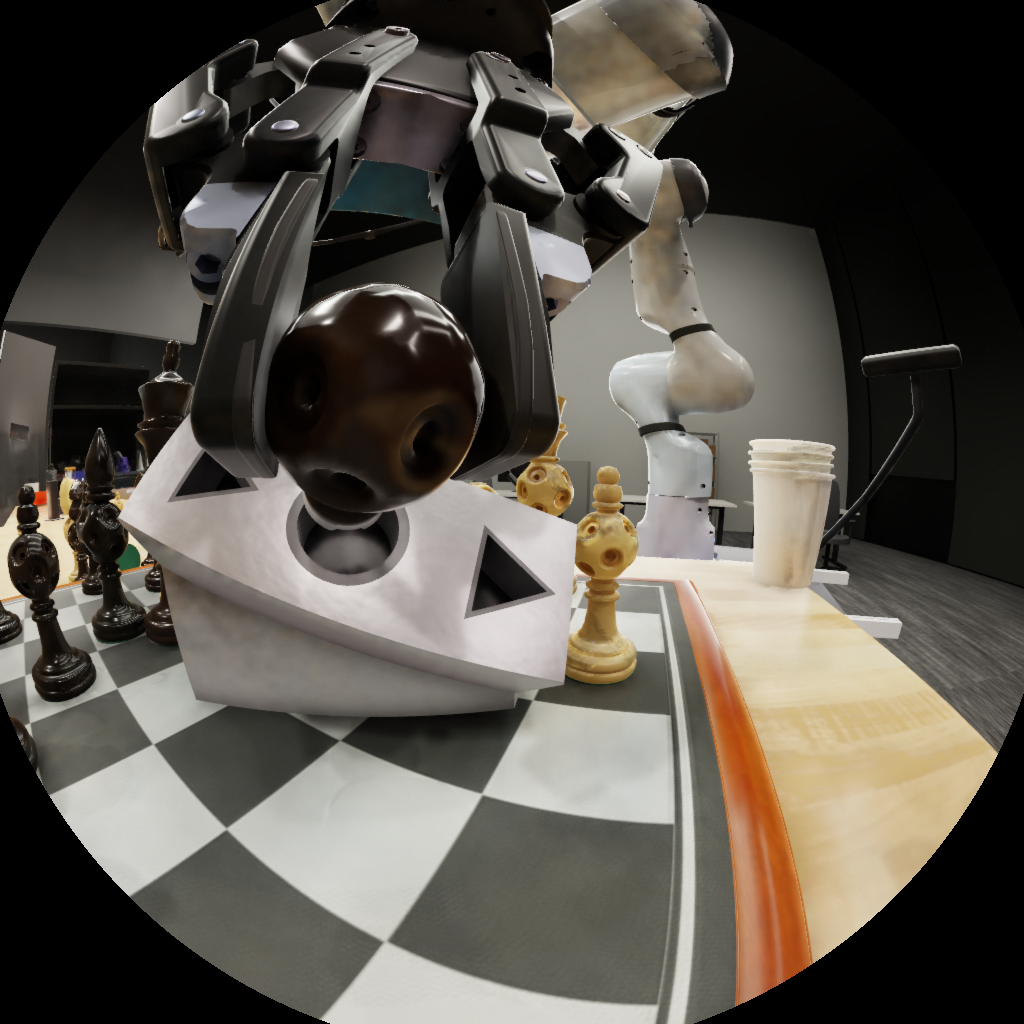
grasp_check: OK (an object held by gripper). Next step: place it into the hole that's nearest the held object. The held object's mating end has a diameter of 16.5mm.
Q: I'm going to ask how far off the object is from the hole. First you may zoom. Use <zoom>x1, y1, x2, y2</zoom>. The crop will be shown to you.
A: <zoom>110, 210, 630, 730</zoom>
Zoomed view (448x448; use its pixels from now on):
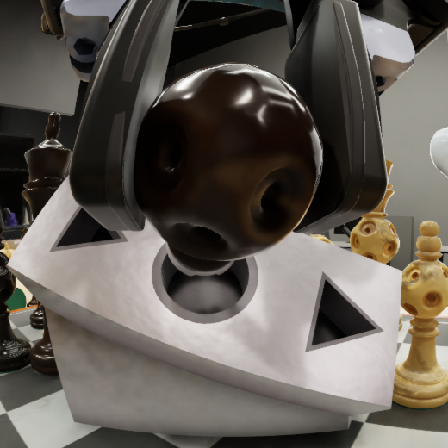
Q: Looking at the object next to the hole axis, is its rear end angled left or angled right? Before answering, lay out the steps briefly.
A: Leading end at (202, 242)
30 mm back along its center line: (228, 162)
If it were straight, that would be at (211, 133)
The difference has a component of 20.5 px right
At about 6.89 px/mm, that's 20.5 / 6.89 = 3.0 mm
Its rear end leans asin(3.0 / 30) = 6° that way, so its leading end points left
=> right
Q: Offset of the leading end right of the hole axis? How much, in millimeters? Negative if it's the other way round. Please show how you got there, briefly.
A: Leading end at (202, 242), hole at (205, 271)
Gap along the axis ≈ 10.8 mm
Pushed straight in, it lands at (201, 266)
Its miss has a component of 3.6 px left
Scale that way ≈ 3.97 px/mm
Offset = 3.6 / 3.97 = 0.9 mm
=> -0.9
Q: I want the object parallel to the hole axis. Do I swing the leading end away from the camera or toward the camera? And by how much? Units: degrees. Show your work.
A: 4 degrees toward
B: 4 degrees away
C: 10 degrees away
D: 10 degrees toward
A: Leading end at (202, 242)
30 mm back along its center line: (228, 162)
If it were straight, that would be at (211, 133)
The difference has a component of 24.2 px toward the camera
At about 4.64 px/mm, that's 24.2 / 4.64 = 5.2 mm
Its rear end leans asin(5.2 / 30) = 10° that way, so its leading end points away from the camera
=> D
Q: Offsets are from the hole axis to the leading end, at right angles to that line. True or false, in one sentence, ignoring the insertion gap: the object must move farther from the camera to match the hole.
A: False, it must not move farther from the camera.
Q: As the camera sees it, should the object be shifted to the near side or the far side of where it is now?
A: the near side
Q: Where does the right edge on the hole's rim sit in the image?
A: (249, 272)
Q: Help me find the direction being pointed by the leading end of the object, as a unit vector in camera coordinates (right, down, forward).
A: [-0.50, 0.32, 0.80]
